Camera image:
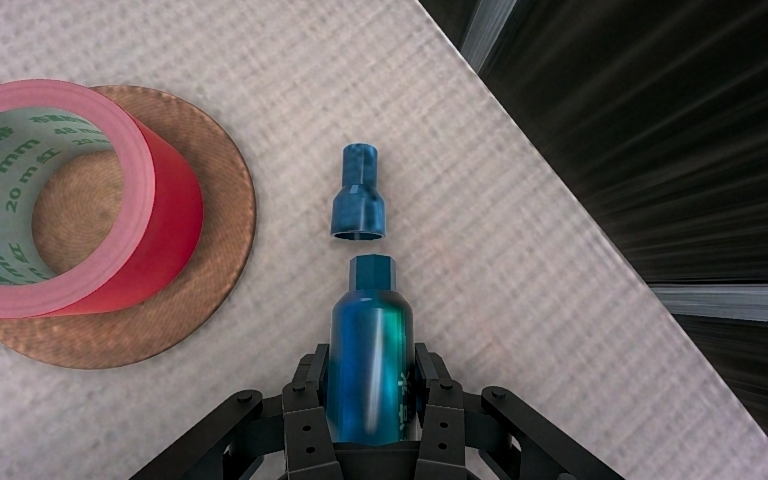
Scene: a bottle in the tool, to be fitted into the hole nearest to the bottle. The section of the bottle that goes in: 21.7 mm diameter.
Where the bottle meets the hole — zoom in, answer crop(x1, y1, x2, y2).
crop(260, 210, 530, 480)
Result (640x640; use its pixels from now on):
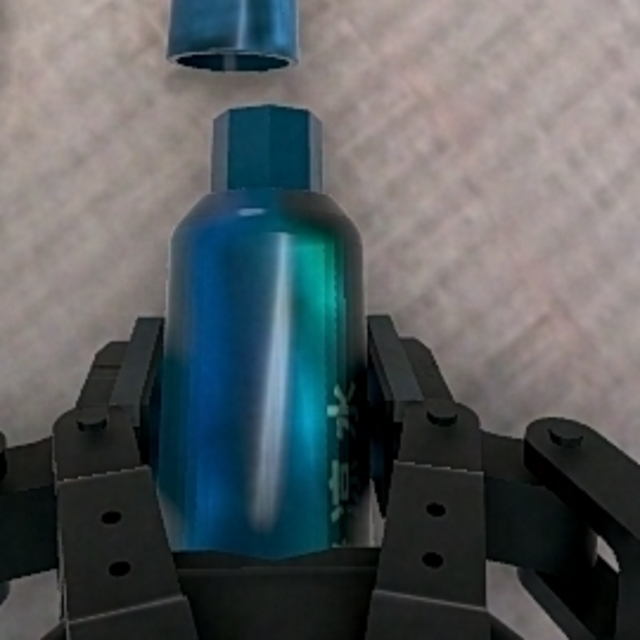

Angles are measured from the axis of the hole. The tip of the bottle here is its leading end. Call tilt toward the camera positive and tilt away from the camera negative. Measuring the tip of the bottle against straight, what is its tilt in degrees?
-12°

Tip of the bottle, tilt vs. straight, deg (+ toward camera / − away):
-12°

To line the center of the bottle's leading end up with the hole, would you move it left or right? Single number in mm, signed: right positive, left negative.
-8
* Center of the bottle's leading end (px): [267, 120]
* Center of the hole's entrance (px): [233, 62]
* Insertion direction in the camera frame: [0.01, -0.99, 0.15]

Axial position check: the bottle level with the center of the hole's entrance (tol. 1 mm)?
No
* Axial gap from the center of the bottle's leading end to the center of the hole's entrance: 13 mm
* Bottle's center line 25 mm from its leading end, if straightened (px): [265, 238]
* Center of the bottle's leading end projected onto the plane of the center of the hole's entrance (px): [268, 63]
